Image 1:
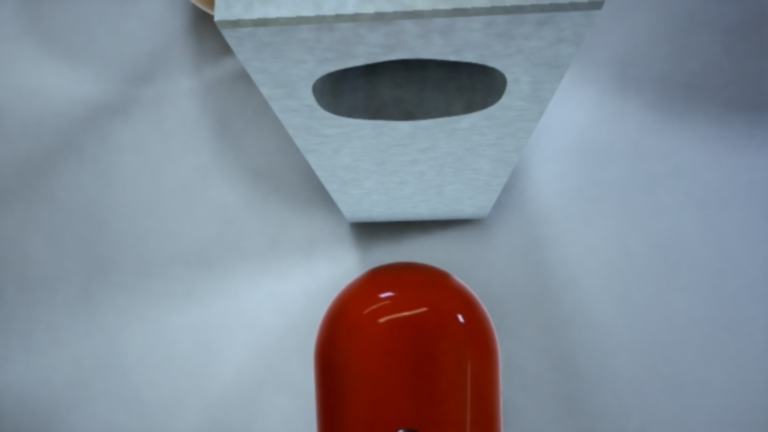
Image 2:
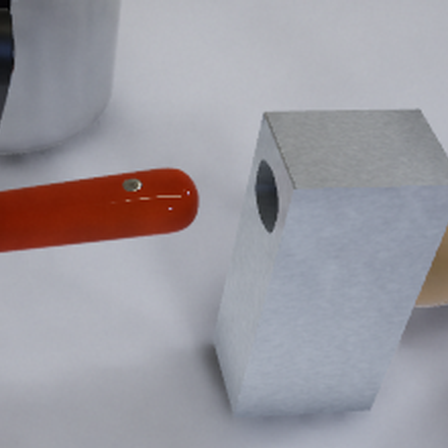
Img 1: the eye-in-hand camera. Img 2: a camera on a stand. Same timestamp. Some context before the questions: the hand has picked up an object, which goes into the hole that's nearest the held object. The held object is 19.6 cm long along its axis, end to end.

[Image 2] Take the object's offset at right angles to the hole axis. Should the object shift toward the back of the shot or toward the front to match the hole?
Toward the front
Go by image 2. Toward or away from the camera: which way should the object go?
Toward the camera
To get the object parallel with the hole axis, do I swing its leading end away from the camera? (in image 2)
Yes
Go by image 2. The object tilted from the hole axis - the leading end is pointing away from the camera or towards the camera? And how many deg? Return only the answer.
4 deg towards
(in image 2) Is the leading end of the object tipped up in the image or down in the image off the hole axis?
Up
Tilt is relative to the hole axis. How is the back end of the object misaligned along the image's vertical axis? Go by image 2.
Tilted down
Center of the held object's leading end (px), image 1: (402, 261)
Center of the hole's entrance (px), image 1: (409, 94)
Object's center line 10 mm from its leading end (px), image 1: (406, 364)
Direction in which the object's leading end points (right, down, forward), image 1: [-0.04, -1.00, 0.07]
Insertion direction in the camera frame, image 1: [-0.02, -0.98, 0.20]
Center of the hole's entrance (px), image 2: (266, 196)
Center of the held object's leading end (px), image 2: (198, 196)
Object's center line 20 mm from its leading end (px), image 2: (120, 206)
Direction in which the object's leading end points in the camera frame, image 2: [0.99, -0.14, 0.05]
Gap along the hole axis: 17.4 mm
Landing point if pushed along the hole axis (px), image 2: (265, 194)
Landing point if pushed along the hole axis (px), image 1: (398, 95)
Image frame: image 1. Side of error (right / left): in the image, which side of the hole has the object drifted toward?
Left
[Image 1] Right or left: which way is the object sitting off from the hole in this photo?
left
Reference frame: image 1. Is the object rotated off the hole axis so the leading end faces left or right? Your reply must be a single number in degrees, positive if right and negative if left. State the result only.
-1
